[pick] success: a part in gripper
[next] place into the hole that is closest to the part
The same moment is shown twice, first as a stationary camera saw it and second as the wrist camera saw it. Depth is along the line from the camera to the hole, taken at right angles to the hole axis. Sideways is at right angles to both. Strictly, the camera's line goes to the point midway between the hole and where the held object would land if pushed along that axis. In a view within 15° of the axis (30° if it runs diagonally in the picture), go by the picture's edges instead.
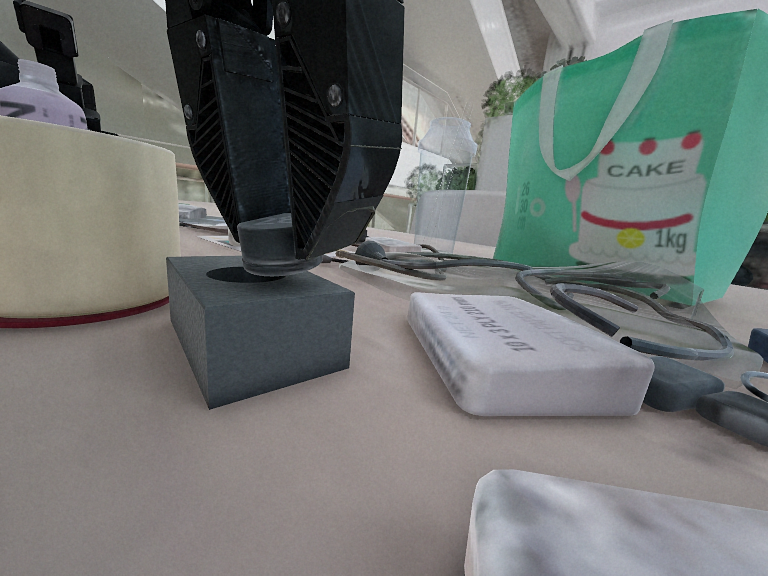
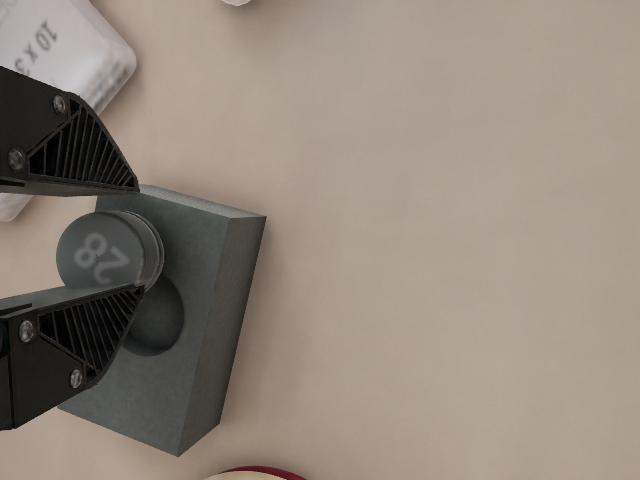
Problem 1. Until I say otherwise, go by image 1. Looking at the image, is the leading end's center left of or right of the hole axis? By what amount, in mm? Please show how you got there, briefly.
Leading end at (284, 262), hole at (248, 273)
Gap along the axis ≈ 8.5 mm
Pushed straight in, it lands at (284, 282)
Its miss has a component of 36.2 px right
Scale that way ≈ 2.51 px/mm
Offset = 36.2 / 2.51 = 14.4 mm
Answer: Right, 14.4 mm

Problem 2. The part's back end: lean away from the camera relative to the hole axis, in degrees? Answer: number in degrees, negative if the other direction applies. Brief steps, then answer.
If it were straight, the part would be seen about 79° from end-on
It's seen about 71° from end-on
Its back end leans 79 - 71 = 8° toward the camera, so its leading end points away from the camera
Answer: -8

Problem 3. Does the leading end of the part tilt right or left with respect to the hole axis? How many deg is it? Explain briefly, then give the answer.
Leading end at (284, 262)
10 mm back along its center line: (281, 238)
If it were straight, that would be at (285, 237)
The difference has a component of 4.3 px left
At about 2.67 px/mm, that's 4.3 / 2.67 = 1.6 mm
Its back end leans asin(1.6 / 10) = 9° that way, so its leading end points right
Answer: Right, 9°

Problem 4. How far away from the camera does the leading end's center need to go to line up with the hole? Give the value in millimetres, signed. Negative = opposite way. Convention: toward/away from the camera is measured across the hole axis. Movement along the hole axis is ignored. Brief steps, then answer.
Image 1: leading end at (284, 262), hole at (248, 273)
Image 2: leading end at (121, 255), hole at (144, 312)
Let g be the gap along the axis, d the offset away from image 1's camera, and s the offset to the right in image 1
s ≈ 14.4 mm
In image 1 it looks 4.7 mm out along the axis: 0.98 g + 0.22 d - 0.01 s = 4.7
In image 2 it looks -21.2 mm across the axis (down is positive): 0.62 d - 0.79 s = -21.2
Solving: g = 8.5 mm, d = -15.8 mm
Answer: +15.8
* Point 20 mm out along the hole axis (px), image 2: (109, 323)
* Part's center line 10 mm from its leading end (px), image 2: (108, 256)
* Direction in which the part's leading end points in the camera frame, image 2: [0.07, -0.03, 1.00]
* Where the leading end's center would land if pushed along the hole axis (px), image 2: (135, 253)
